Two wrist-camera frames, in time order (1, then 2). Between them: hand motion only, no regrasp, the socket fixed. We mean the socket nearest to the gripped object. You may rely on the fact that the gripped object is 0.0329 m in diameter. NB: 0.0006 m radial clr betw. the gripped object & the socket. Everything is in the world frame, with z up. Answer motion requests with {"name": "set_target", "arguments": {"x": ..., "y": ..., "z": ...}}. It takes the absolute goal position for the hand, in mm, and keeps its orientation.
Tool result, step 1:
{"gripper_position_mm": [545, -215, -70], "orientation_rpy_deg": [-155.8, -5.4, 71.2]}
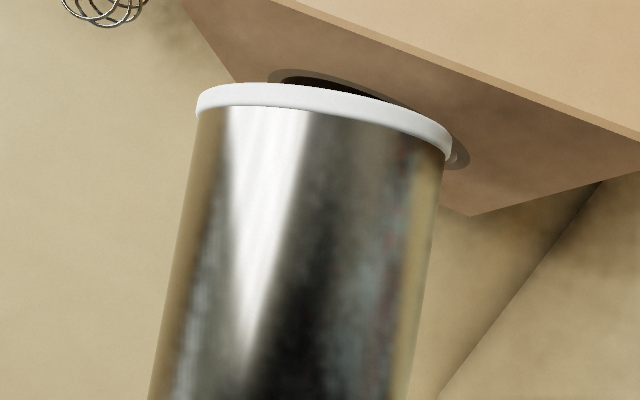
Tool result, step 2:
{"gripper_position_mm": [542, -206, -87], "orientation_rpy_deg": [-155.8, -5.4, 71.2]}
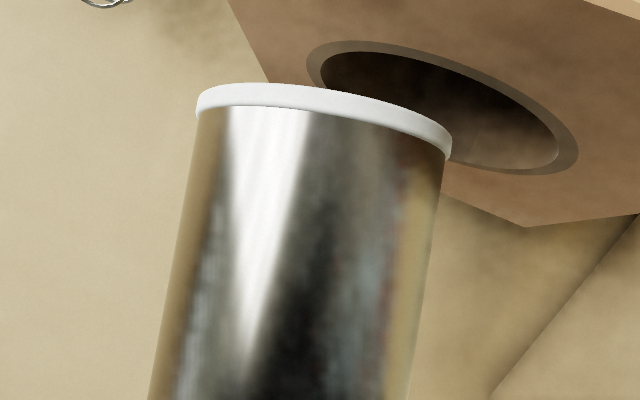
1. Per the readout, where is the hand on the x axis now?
542 mm

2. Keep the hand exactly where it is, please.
{"name": "set_target", "arguments": {"x": 542, "y": -206, "z": -87}}
